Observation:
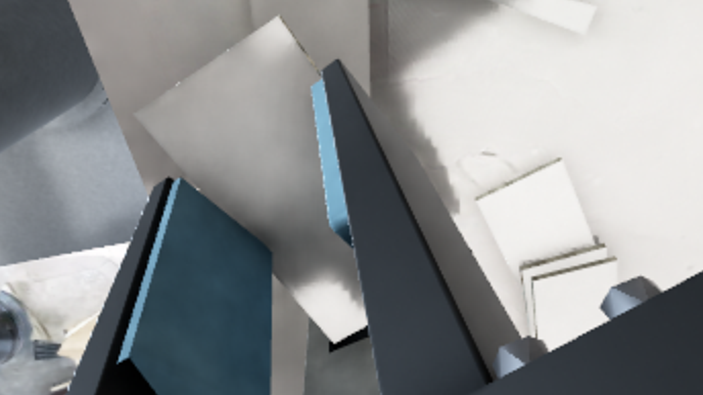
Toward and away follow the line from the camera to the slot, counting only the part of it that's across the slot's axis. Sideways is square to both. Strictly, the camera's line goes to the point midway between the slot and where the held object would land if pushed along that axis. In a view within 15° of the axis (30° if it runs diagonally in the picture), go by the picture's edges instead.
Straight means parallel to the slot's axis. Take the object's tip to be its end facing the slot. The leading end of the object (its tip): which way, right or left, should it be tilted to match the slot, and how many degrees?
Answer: Left, 7°

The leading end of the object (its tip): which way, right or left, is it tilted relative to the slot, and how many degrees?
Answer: Right, 7°

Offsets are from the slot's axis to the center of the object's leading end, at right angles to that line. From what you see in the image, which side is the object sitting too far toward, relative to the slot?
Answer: The right

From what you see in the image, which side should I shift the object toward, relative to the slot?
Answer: The left

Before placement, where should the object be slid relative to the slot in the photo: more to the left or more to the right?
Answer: It should be slid more to the left.

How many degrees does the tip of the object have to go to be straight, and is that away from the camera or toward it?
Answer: 5°, away from the camera

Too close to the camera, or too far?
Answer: Too close.

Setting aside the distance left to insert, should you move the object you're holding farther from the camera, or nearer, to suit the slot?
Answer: Farther
